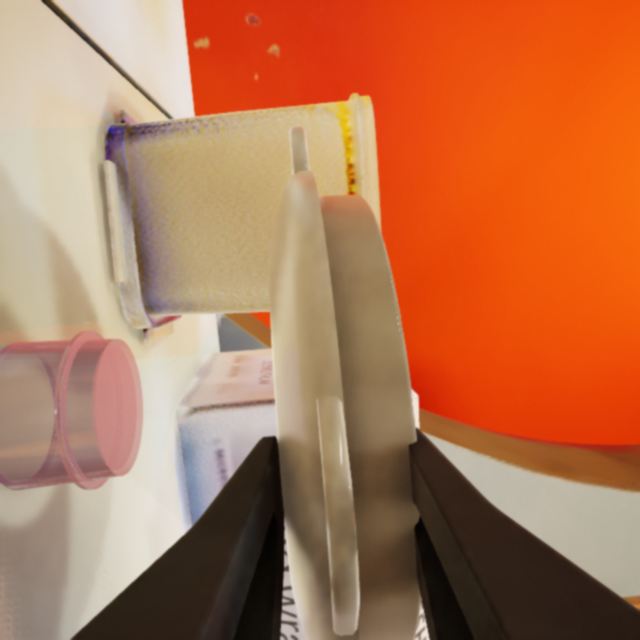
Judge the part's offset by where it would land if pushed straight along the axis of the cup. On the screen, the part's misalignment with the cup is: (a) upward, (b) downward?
(b) downward
